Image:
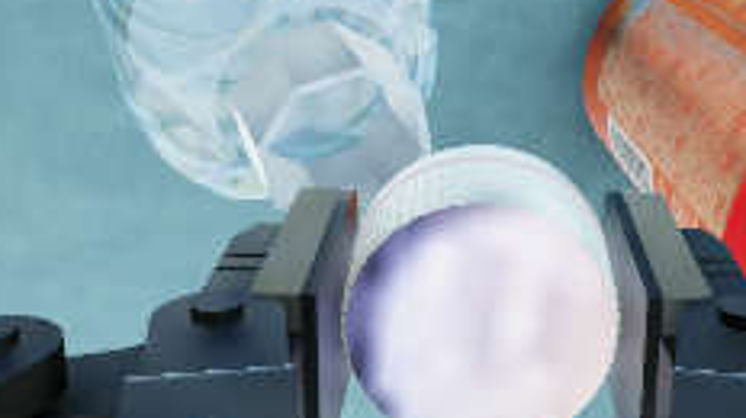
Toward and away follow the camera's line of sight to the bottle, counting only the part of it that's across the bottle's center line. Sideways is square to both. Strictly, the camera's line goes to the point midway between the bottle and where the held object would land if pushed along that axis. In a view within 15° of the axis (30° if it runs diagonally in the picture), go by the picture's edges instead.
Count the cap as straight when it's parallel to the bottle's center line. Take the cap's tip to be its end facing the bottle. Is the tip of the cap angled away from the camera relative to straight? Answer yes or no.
yes

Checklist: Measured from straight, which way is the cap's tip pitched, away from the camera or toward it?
The tip is pitched 24° away from the camera.

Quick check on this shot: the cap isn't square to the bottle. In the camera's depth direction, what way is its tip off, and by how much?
Away from the camera, 24°

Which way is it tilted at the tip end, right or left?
right

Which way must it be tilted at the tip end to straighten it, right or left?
left

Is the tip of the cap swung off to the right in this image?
Yes.

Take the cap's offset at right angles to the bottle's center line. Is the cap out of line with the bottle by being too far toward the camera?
No

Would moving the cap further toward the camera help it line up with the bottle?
Yes

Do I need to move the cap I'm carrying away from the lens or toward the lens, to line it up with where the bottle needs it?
I need to move it toward the lens.

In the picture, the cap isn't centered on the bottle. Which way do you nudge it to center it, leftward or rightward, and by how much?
Leftward, 6 mm

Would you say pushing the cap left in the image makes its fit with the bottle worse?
No

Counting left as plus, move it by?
6 mm
